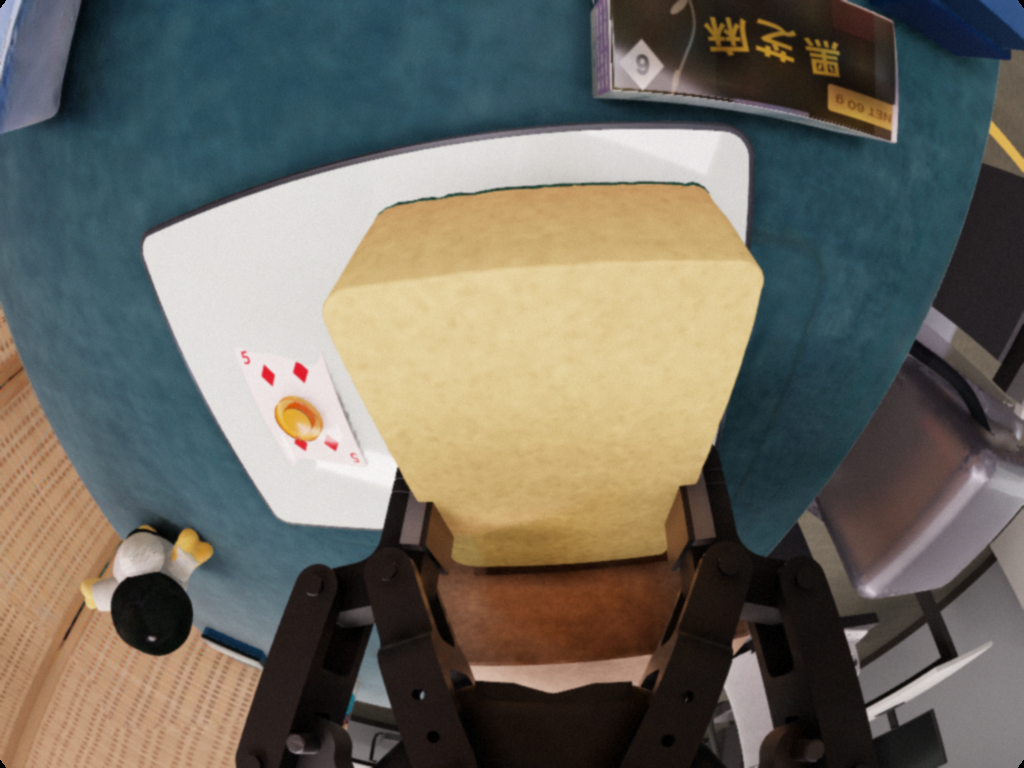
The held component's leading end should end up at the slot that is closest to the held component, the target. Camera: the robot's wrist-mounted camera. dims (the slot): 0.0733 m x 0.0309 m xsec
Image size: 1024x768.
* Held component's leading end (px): x=562, y=525
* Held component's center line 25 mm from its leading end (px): x=560, y=491
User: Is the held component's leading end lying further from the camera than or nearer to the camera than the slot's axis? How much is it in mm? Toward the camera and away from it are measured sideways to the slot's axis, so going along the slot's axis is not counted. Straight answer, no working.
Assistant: 0.0 mm
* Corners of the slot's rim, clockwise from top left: x=479, y=507, x=668, y=491, x=688, y=557, x=473, y=575
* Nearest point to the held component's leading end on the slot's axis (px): x=578, y=525
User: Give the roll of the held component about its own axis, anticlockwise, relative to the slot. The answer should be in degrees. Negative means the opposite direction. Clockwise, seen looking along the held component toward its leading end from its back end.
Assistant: -1
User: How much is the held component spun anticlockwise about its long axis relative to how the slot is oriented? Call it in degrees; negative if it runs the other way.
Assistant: -1
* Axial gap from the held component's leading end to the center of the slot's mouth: 5.2 mm
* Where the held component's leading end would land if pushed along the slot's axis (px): x=562, y=534
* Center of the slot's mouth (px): x=578, y=533
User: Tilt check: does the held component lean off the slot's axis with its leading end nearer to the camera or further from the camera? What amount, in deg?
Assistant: Further, 13 deg
